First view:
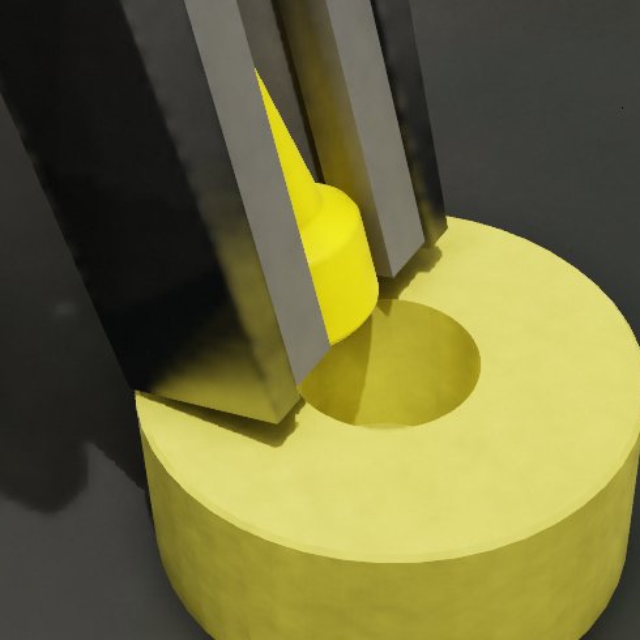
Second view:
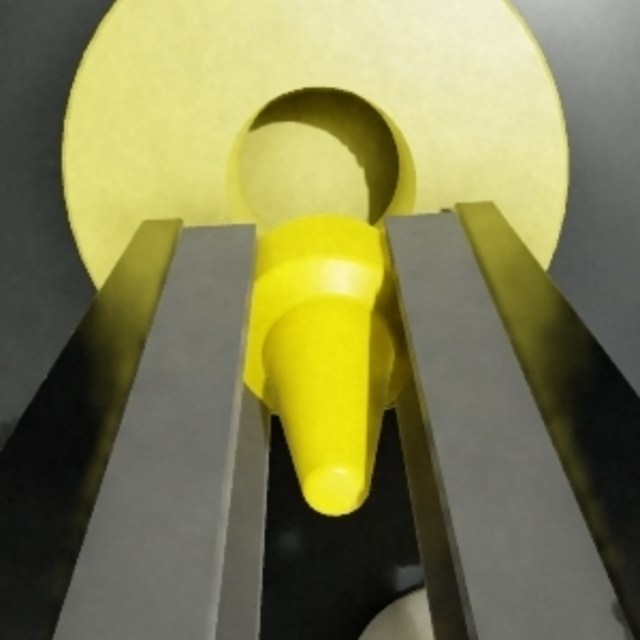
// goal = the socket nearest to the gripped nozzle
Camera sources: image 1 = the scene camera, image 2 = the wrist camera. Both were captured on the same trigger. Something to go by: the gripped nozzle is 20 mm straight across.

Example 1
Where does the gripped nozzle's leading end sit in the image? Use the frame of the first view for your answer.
(293, 310)
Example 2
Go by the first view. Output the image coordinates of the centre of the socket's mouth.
(383, 360)
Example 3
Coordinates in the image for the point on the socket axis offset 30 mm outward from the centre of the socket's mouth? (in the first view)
(380, 137)
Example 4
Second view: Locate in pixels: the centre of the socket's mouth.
(321, 186)
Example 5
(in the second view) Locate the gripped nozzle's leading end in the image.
(325, 295)
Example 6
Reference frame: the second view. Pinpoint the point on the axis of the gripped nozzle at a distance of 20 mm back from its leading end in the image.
(330, 394)
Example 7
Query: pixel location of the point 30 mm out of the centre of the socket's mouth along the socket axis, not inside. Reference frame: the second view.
(324, 234)
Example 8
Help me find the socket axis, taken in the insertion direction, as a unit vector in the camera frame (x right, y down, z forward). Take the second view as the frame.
[-0.08, -0.30, 0.95]
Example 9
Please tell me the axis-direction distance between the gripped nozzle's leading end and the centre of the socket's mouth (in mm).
2.1
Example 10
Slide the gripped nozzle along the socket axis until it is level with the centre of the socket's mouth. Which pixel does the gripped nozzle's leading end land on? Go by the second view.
(325, 290)
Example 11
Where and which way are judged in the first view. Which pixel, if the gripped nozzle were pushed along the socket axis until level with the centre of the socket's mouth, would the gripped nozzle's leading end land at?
(294, 323)
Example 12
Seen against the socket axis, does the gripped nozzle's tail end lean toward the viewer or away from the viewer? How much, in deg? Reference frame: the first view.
7° away
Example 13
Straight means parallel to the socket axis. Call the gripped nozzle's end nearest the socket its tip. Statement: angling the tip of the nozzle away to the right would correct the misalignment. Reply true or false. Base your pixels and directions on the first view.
false
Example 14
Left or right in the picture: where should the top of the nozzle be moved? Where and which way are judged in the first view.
Right
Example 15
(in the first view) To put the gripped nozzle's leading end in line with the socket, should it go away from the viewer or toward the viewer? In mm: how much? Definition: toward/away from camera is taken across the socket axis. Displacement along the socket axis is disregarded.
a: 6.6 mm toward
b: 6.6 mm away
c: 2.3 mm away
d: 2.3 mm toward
a
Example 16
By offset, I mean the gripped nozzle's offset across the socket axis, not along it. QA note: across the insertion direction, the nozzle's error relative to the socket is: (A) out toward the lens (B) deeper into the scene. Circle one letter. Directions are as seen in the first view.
B
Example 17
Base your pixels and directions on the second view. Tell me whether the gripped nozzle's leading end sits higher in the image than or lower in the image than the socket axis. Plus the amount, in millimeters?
11.8 mm lower
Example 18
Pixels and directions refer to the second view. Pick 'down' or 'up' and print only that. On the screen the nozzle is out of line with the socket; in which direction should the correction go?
up
